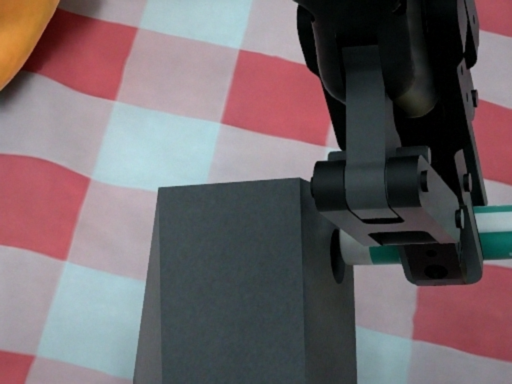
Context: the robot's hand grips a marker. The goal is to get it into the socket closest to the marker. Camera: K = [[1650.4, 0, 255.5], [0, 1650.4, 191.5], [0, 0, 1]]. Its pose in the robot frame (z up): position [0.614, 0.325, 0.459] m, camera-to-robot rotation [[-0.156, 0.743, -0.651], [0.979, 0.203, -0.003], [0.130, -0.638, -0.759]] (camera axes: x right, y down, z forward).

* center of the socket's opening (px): (337, 256)
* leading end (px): (344, 240)
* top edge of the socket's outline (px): (336, 228)
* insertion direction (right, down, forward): [-0.95, 0.07, 0.30]
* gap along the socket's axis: 2.2 mm
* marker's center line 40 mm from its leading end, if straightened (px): (479, 232)
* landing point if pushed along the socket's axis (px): (336, 240)
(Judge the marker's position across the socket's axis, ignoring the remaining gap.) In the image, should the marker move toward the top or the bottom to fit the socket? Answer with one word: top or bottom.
bottom
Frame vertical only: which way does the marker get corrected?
Toward the bottom
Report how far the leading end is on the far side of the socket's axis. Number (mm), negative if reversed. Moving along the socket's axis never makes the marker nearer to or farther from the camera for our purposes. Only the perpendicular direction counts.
-0.3
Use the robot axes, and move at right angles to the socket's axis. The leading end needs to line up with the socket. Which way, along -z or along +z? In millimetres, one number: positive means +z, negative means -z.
-3.0
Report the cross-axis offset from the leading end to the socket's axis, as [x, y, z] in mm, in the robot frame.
[3.3, 1.3, -3.0]
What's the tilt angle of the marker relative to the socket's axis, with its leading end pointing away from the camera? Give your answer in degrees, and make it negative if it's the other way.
-2
